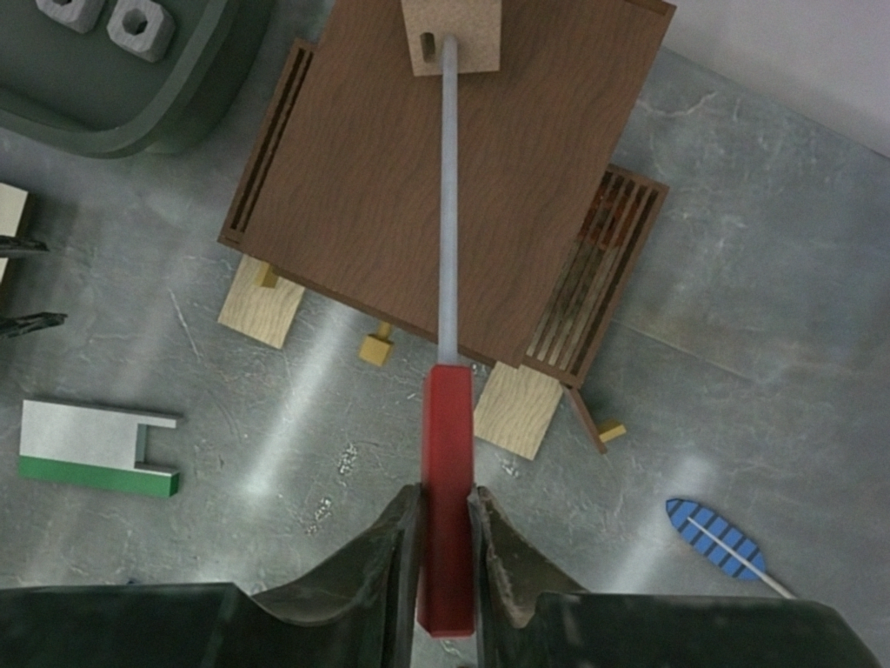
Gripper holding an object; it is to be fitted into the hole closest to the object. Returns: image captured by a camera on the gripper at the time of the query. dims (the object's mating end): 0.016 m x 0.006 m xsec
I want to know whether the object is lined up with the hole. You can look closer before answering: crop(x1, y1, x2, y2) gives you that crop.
crop(370, 0, 540, 170)
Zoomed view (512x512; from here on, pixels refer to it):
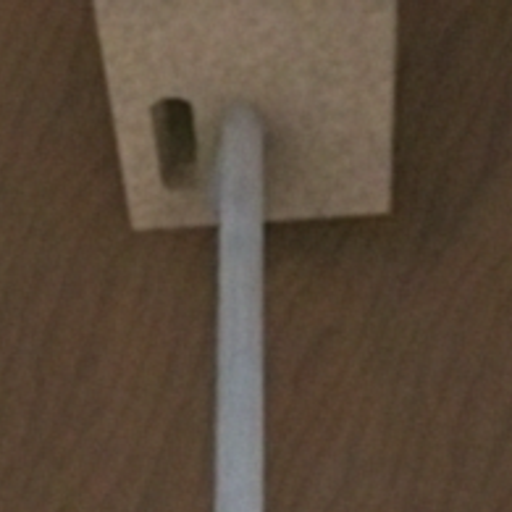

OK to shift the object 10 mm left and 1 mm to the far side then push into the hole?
No. Swing the object's back end 6° to the far side, pivoting on its leading end. Twist it 17° counterclockwise, as seen from its back end. Then make that move, and guide it straight in.
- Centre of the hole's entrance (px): [176, 145]
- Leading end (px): [235, 154]
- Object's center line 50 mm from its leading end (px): [232, 377]
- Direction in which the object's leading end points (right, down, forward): [0.01, -0.91, 0.41]
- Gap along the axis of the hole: 3 mm
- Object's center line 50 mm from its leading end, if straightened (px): [235, 403]
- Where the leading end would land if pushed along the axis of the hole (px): [235, 140]
